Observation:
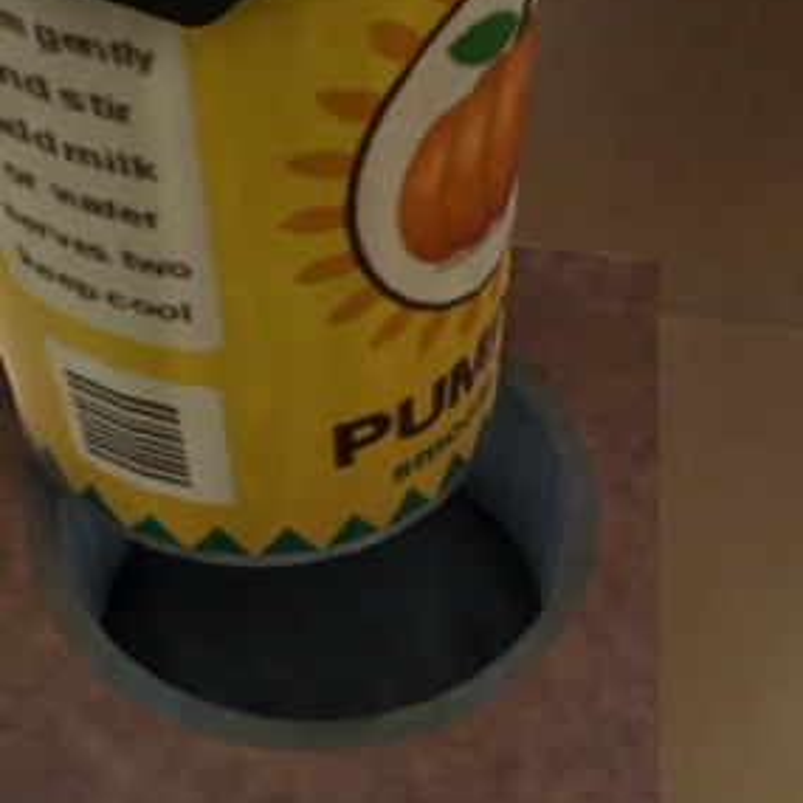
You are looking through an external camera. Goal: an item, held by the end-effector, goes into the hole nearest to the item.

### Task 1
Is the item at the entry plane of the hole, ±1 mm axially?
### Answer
yes

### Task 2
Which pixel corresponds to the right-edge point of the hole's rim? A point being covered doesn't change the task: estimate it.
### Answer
(568, 487)

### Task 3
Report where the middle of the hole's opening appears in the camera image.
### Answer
(325, 499)

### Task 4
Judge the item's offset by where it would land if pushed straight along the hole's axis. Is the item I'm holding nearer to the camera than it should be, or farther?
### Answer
It's farther than it should be.

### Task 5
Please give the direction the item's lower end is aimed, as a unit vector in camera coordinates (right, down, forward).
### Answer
[-0.20, 0.52, 0.83]

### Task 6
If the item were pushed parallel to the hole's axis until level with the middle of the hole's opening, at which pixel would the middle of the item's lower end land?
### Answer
(267, 378)

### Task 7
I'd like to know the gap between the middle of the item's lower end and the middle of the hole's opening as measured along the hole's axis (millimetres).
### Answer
1 mm

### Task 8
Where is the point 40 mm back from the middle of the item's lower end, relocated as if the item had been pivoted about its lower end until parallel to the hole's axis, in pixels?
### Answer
(243, 107)

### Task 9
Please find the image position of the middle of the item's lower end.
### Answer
(267, 374)
